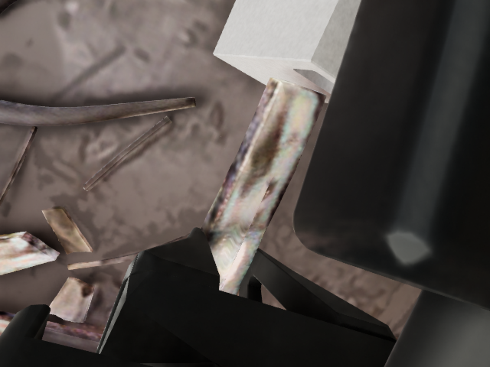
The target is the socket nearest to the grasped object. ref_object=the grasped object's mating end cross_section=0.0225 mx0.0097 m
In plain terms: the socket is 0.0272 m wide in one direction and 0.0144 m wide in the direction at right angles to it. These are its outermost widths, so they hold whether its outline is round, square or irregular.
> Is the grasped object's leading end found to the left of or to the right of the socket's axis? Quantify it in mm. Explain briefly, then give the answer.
Leading end at (300, 84), socket at (328, 86)
Gap along the axis ≈ 3.0 mm
Pushed straight in, it lands at (304, 76)
Its miss has a component of 26.4 px left
Scale that way ≈ 2.79 px/mm
Offset = 26.4 / 2.79 = 9.5 mm
Answer: Left, 9.5 mm
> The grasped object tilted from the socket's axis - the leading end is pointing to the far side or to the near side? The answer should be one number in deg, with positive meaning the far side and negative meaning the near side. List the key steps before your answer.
If it were straight, the grasped object would be seen about 80° from end-on
It's seen about 91° from end-on
Its tail end leans 91 - 80 = 11° to the far side, so its leading end points to the near side
Answer: -11
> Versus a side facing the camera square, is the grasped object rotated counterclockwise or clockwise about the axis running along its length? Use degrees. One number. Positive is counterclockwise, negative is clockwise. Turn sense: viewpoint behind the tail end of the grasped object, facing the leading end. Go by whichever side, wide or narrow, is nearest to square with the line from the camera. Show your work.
Across its leading end, its midline runs from (277, 74) to (321, 92)
Square to the camera, that would run from (273, 72) to (327, 95)
So it's rolled about 35° clockwise
Answer: -35
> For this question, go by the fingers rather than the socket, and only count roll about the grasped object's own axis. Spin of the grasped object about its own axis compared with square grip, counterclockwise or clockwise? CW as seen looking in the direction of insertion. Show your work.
Across its leading end, its midline runs from (277, 74) to (321, 92)
Square in the fingers, that would run from (274, 72) to (326, 95)
So it's rolled about 21° clockwise
Answer: Clockwise
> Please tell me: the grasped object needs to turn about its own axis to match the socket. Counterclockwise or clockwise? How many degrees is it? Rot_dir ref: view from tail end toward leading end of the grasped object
Counterclockwise, 1 degree
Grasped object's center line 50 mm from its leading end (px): (248, 202)
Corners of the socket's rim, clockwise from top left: (290, 68), (315, 70), (366, 105), (339, 99)
